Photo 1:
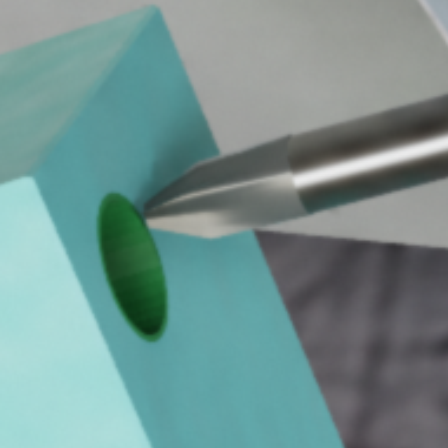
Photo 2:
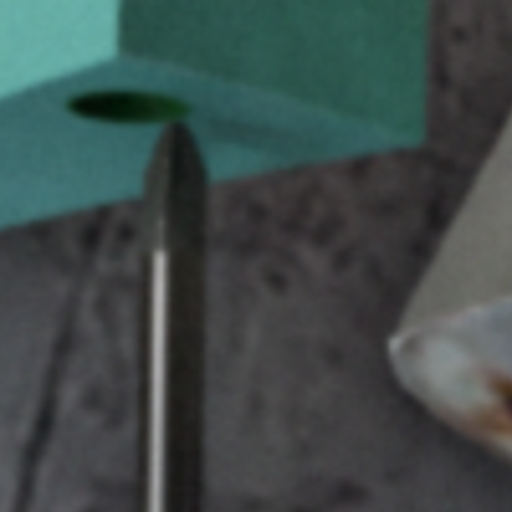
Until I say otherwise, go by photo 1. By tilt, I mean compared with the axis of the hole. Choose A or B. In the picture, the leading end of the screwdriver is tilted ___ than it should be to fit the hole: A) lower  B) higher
B

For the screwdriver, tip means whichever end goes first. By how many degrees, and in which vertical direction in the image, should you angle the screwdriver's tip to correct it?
2° down

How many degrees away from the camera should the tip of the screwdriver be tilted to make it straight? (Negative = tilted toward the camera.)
6°

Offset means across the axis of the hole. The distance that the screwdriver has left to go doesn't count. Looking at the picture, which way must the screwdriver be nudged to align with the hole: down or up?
Down

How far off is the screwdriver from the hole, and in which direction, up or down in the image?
3 mm up

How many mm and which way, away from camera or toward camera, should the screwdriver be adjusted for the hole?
3 mm toward the camera.
